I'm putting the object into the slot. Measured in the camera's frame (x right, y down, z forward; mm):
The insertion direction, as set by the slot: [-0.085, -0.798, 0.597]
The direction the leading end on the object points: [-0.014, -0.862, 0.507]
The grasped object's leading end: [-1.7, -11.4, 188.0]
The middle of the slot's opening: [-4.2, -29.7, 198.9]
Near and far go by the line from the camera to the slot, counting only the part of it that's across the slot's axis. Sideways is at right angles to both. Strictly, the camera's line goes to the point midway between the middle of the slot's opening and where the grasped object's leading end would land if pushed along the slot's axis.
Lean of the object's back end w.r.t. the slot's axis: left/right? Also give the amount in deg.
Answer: 4° left

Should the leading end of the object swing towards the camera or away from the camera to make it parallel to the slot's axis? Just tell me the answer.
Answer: away

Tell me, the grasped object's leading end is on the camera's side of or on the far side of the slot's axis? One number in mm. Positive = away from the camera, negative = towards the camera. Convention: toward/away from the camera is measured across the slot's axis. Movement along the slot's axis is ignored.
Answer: 2.3

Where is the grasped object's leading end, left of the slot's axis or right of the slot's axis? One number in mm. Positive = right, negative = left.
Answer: 0.6
